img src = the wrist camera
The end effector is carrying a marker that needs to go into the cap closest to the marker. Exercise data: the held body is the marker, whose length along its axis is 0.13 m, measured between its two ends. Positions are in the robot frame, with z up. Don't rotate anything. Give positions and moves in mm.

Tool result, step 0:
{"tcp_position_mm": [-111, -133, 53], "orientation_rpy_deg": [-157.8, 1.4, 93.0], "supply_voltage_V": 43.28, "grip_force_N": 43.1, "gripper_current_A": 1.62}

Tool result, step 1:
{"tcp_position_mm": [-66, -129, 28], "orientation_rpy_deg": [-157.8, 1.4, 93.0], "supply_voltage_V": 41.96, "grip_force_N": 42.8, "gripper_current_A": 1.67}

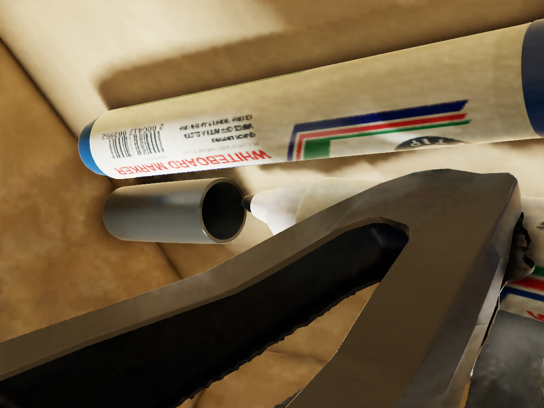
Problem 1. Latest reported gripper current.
1.67 A
